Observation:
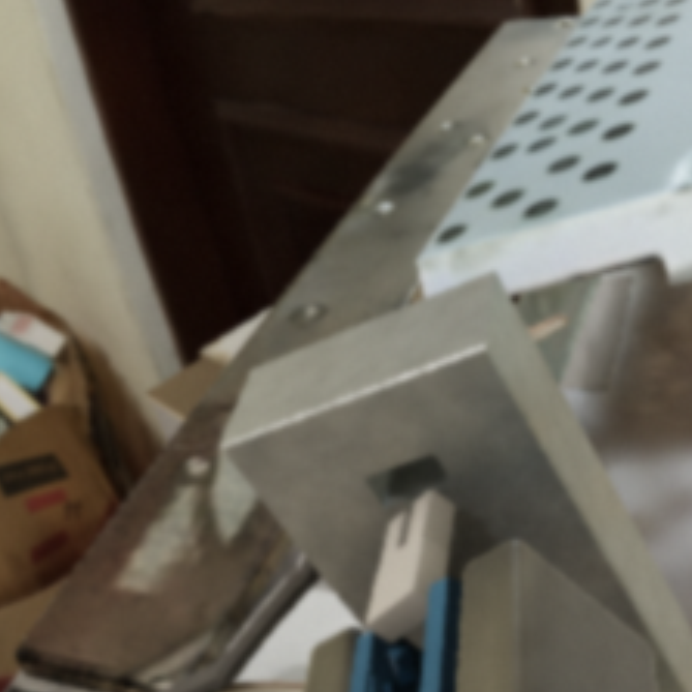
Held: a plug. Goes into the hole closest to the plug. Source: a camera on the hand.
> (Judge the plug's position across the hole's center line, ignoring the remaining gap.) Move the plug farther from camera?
No
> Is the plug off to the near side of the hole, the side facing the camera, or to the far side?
far
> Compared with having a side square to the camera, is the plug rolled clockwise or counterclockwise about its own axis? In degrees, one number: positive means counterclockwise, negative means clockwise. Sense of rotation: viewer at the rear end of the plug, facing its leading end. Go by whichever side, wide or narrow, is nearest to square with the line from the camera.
-31.2
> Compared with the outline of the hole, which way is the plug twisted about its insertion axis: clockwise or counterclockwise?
It's twisted counterclockwise.
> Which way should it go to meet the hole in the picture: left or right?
Left
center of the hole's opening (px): (408, 481)
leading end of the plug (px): (422, 514)
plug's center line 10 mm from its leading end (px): (407, 591)
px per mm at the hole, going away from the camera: 8.1
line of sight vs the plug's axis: 42.4 deg
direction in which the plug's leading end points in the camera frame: [0.09, -0.53, 0.85]
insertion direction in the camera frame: [0.07, -0.54, 0.84]
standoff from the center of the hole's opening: 2 mm
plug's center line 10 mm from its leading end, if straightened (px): (409, 592)
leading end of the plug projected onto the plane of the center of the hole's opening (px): (424, 499)
